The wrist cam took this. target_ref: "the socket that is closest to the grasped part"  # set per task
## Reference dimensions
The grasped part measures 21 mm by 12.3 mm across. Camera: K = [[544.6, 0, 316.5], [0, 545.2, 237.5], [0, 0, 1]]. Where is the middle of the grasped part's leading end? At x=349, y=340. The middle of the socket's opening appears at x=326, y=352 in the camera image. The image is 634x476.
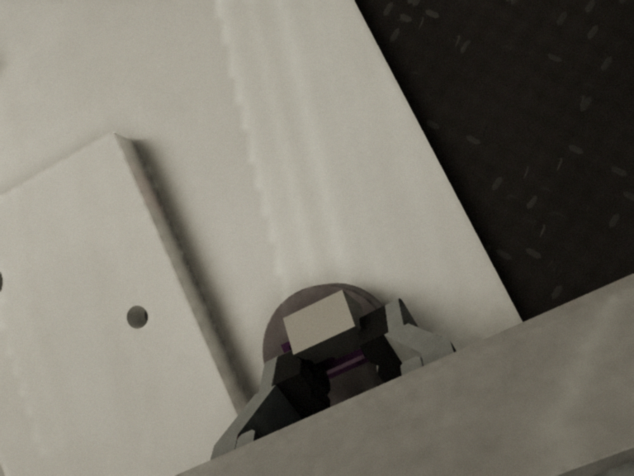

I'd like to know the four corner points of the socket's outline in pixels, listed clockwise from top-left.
x=288, y=346, x=347, y=319, x=365, y=358, x=305, y=384
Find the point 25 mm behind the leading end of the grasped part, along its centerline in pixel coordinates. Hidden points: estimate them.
x=318, y=322
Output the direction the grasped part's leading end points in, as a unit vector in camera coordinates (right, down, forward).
[0.41, 0.37, 0.83]
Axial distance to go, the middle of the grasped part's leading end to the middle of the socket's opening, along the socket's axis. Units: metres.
Can't tell exactly from nearly end-on: about 0.0020 to 0.0230 m. A look from the side would settle it.
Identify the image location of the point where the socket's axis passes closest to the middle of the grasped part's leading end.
x=322, y=355
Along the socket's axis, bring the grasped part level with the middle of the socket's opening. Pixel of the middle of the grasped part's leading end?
x=352, y=337
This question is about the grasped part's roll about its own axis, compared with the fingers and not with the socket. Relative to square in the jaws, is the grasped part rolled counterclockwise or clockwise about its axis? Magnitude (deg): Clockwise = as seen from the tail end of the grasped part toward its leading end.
Clockwise, 0.5 degrees
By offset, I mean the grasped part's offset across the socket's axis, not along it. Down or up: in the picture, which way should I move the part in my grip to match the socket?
down
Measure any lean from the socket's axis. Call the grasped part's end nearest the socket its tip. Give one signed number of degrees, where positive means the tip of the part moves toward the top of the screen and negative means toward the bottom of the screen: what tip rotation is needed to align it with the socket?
18.9
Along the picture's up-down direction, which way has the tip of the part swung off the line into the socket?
Downward
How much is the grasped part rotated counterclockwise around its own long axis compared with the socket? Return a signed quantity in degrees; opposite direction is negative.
-0.8
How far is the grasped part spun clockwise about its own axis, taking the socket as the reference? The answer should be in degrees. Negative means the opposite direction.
+0.8
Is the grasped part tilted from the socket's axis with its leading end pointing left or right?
Right
